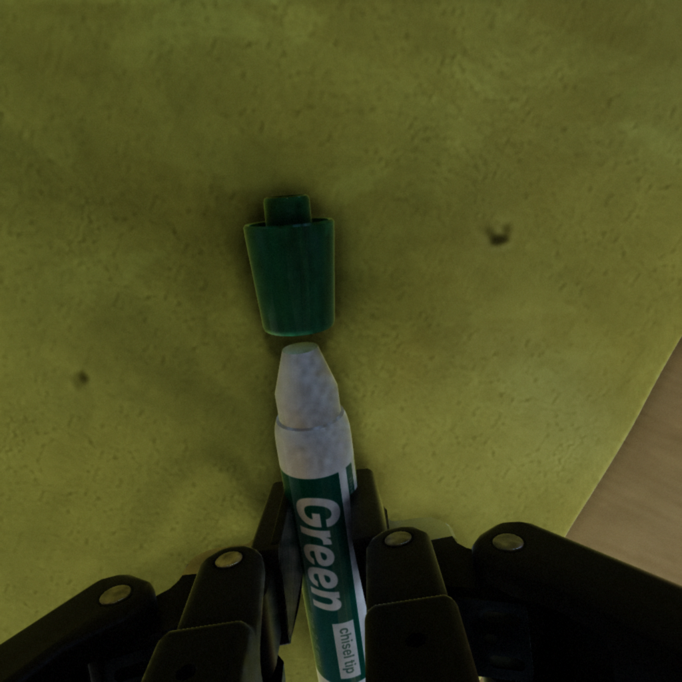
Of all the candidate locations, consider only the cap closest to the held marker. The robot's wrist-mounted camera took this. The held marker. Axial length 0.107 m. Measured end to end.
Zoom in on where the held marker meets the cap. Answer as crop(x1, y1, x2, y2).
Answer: crop(120, 260, 420, 560)
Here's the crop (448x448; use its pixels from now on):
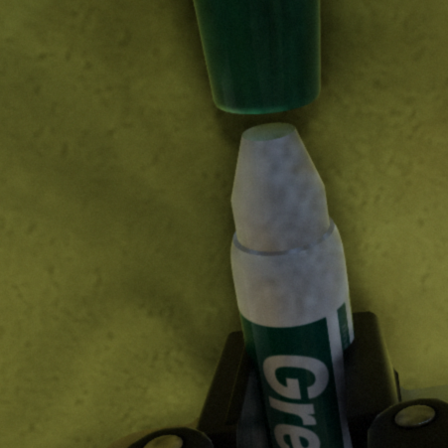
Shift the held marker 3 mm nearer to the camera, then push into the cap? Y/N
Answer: No. That move goes the wrong way. Swing the held marker's back end 3° to the left, pivoting on its leading end. Move the held marker 3 mm further from the camera. Then guide it straight in.
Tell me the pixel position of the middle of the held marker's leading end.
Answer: [268, 131]
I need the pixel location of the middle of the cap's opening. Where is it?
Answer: [267, 98]
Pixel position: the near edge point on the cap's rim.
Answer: [269, 112]
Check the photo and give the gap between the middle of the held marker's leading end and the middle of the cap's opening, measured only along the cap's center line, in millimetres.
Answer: 4 mm
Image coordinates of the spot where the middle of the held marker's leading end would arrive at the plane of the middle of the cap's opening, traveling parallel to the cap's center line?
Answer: [265, 104]
